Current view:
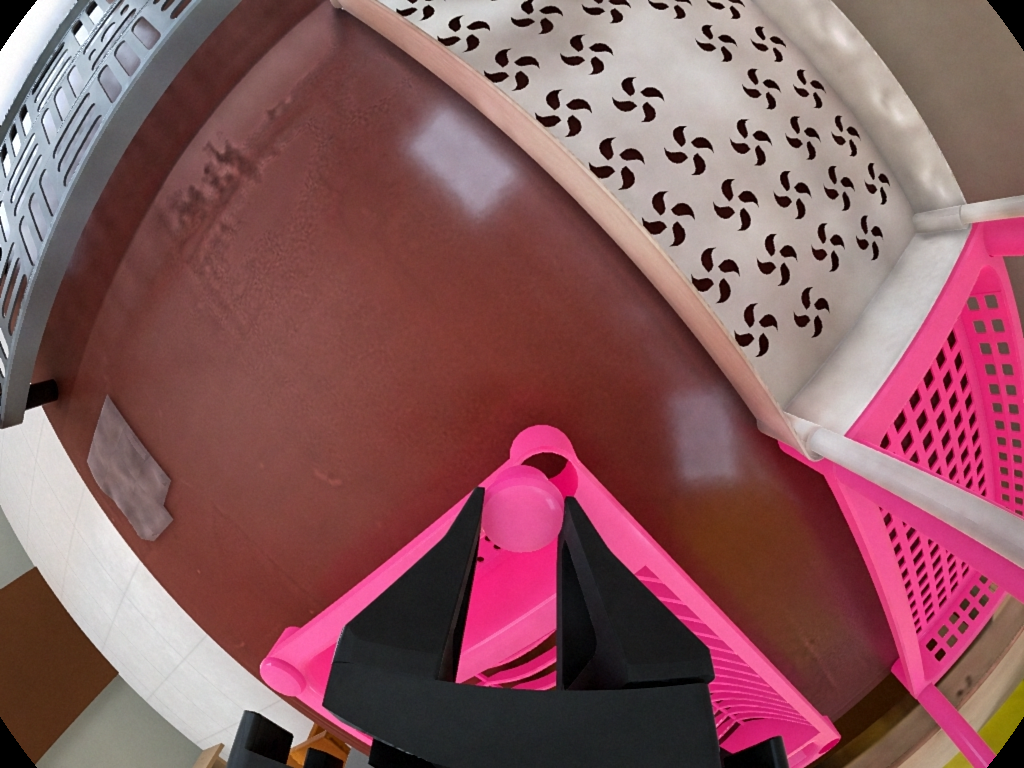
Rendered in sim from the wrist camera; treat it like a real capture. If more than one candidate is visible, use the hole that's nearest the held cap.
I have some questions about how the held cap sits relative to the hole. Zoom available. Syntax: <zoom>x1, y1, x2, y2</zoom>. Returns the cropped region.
<zoom>410, 420, 610, 620</zoom>
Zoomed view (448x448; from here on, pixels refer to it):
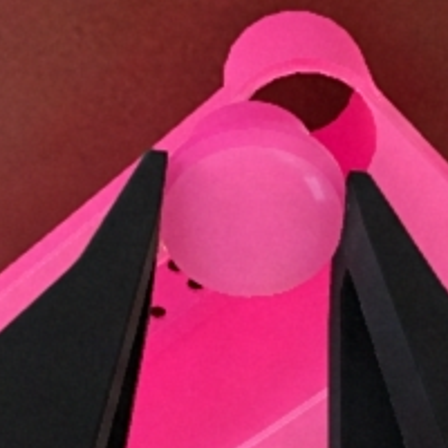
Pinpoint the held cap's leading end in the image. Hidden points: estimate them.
(249, 160)
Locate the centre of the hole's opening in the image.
(305, 138)
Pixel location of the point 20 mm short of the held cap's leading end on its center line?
(251, 225)
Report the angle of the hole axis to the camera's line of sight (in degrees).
23 deg
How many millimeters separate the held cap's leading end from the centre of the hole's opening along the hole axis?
2 mm
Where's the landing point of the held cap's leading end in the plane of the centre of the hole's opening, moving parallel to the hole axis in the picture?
(249, 156)
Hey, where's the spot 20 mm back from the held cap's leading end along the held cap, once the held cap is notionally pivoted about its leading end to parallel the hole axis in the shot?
(250, 215)
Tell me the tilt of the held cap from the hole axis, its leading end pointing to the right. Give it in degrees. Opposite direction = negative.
0
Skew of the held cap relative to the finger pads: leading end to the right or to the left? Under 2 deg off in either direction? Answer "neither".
neither
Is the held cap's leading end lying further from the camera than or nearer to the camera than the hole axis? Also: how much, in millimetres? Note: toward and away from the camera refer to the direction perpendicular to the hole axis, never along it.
Further, 2 mm
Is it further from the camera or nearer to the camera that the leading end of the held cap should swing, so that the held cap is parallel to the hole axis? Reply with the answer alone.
Further
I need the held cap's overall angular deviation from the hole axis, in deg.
5 deg
